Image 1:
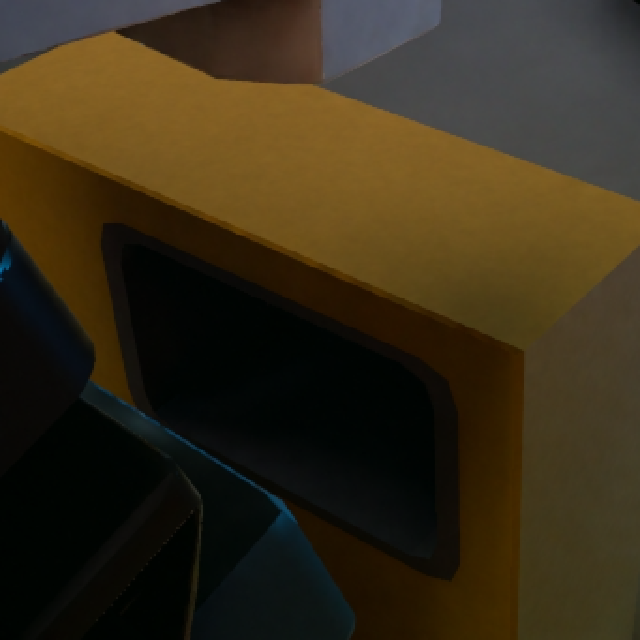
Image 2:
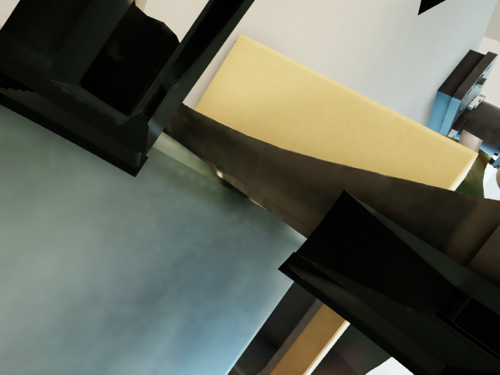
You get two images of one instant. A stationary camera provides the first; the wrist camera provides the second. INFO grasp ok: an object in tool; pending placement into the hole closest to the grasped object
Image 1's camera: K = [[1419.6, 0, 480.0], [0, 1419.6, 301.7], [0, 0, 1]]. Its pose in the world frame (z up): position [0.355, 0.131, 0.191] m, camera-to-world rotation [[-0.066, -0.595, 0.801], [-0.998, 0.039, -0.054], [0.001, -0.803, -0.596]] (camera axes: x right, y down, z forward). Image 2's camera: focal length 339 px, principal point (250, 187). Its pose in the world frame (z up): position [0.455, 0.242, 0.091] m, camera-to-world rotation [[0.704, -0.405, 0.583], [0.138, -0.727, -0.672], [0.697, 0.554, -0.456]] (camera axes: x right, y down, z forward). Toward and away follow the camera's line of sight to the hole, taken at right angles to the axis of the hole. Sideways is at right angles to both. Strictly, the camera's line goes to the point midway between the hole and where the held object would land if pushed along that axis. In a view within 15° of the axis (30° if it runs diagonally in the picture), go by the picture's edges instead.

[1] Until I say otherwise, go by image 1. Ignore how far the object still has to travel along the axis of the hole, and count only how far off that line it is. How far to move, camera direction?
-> 1.7 mm away from the camera.
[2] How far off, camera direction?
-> 1.7 mm too close to the camera.
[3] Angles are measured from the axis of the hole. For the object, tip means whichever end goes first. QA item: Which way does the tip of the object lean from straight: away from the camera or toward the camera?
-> The tip leans 17° toward the camera.
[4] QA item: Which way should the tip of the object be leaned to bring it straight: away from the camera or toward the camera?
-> The tip should be leaned 17° away from the camera.
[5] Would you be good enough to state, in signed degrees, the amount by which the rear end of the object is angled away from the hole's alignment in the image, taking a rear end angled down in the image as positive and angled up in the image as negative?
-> +9°
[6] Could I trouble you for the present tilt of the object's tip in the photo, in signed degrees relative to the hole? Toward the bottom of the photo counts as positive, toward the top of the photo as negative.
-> -9°
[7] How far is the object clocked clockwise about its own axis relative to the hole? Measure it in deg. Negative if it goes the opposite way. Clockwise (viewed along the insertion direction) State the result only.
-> -2
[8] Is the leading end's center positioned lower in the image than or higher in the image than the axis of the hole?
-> Lower
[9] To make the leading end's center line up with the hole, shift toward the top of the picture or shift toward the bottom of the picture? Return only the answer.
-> Up
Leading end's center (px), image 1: (194, 472)
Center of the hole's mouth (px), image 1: (274, 399)
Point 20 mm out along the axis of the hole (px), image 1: (172, 479)
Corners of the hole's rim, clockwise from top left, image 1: (115, 232), (432, 378), (437, 570), (148, 415)
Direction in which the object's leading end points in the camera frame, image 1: [0.60, -0.69, 0.40]
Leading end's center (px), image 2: (230, 289)
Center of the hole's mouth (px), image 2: (261, 276)
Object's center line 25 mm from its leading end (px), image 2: (155, 271)
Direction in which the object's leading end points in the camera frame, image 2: [0.62, 0.37, 0.69]
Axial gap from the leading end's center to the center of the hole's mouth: 17.8 mm
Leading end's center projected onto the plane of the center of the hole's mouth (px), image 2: (259, 282)
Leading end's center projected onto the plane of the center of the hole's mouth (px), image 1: (284, 401)
